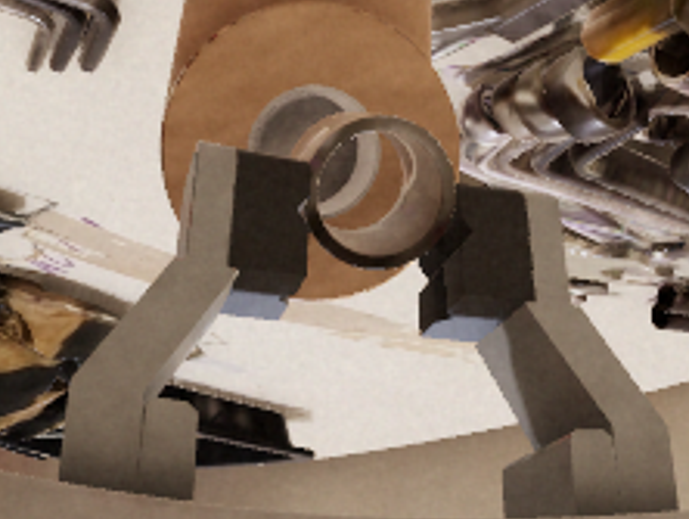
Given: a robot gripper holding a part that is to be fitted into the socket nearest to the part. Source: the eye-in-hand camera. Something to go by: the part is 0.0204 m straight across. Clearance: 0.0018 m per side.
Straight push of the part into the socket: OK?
Not yet. Swing the part's tail end 3.2° right, pivoting on its leading end. Shift the part 2 mm up in the image. Then slide it straight in.
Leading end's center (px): (351,177)
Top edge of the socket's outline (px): (315,89)
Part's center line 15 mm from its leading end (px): (366,186)
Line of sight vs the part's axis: 9.5°
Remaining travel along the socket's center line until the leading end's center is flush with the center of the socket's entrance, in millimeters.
Unclear from nearly end-on: probably 26 to 46 mm. A look from the side would help.
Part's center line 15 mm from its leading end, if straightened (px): (372,184)
